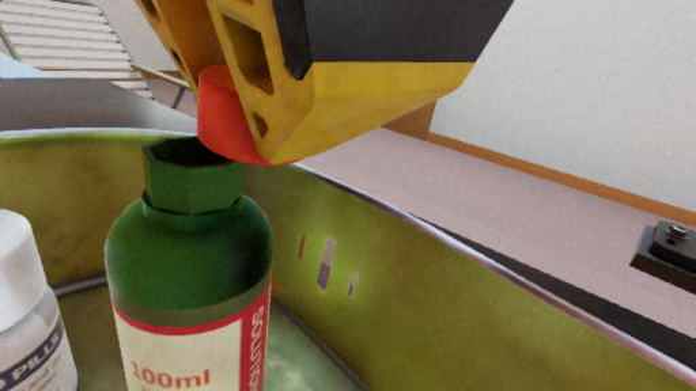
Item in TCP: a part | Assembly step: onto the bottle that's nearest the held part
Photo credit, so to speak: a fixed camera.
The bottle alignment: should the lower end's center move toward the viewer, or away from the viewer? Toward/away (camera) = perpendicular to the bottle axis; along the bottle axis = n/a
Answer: toward
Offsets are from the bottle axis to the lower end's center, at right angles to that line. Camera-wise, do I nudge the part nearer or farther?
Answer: nearer
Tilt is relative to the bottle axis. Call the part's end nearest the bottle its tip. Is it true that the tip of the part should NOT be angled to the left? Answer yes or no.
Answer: yes
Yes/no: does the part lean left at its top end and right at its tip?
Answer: no
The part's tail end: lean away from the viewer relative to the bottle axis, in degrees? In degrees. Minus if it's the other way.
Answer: -6
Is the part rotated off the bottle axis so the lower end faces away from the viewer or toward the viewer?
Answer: away
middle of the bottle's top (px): (195, 150)
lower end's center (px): (256, 140)
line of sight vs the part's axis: 66°
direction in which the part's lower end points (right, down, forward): [-0.25, 0.83, 0.49]
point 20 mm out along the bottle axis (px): (191, 60)
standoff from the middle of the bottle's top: 2.6 mm
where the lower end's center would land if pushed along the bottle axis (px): (255, 150)
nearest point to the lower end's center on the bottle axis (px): (194, 139)
